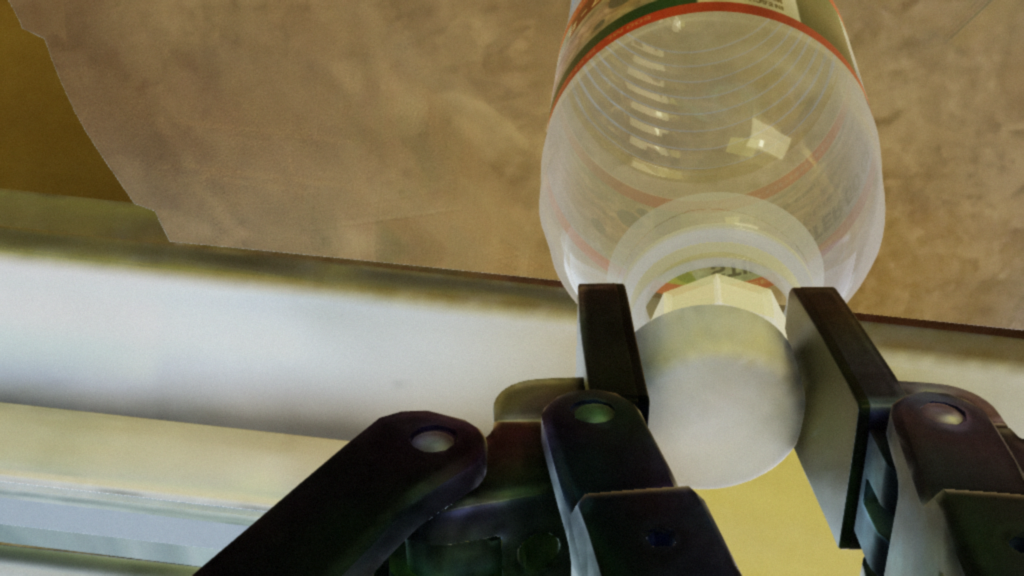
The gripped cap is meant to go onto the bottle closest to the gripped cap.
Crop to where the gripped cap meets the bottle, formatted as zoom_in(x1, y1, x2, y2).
zoom_in(430, 216, 790, 576)
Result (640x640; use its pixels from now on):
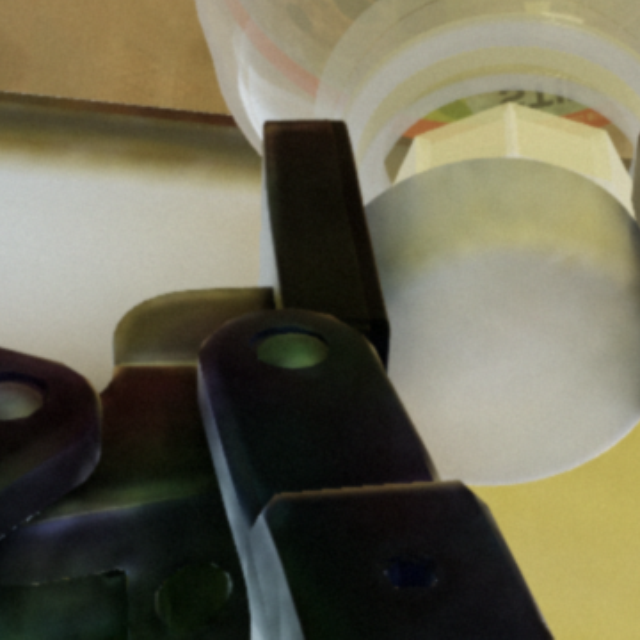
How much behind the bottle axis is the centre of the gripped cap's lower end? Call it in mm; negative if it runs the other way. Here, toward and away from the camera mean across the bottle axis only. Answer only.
0.3
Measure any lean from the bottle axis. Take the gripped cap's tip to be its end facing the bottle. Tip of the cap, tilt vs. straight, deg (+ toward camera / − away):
-2°
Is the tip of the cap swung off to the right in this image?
No.
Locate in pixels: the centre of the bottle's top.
(514, 258)
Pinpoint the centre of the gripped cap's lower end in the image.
(484, 289)
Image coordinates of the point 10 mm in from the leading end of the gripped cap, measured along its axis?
(500, 366)
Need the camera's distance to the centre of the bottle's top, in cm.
17.8 cm
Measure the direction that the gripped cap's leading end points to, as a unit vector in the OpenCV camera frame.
[0.01, -0.56, 0.83]
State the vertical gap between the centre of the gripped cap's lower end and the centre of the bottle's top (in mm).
3.7 mm
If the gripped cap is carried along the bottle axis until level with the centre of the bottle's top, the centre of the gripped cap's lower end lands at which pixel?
(483, 261)
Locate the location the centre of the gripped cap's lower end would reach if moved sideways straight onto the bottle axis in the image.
(516, 286)
